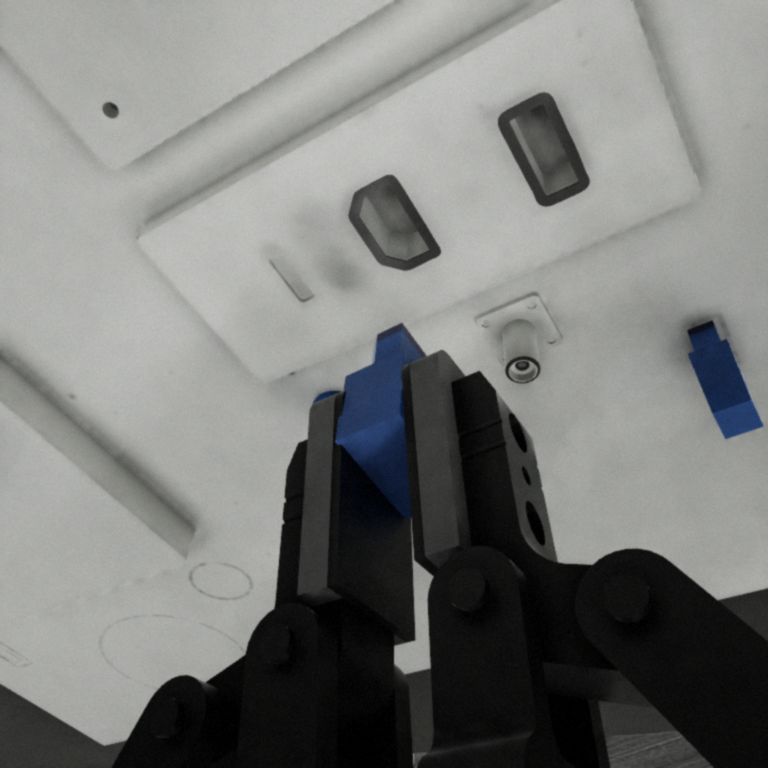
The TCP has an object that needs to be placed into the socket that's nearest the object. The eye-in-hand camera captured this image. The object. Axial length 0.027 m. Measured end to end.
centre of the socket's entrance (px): (391, 228)
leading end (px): (409, 364)
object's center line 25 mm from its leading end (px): (403, 462)
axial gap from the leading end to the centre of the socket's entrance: 42.9 mm
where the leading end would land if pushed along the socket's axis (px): (417, 242)
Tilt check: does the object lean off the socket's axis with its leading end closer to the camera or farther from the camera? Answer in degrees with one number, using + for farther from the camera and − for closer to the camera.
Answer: 1
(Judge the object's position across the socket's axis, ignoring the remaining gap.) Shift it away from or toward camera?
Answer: Toward
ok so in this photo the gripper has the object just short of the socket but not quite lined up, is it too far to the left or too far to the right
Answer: too far to the right
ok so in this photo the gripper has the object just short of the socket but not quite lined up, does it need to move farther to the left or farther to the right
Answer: farther to the left
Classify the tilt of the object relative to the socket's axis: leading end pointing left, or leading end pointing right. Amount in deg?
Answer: 0 degrees
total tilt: 1 degree
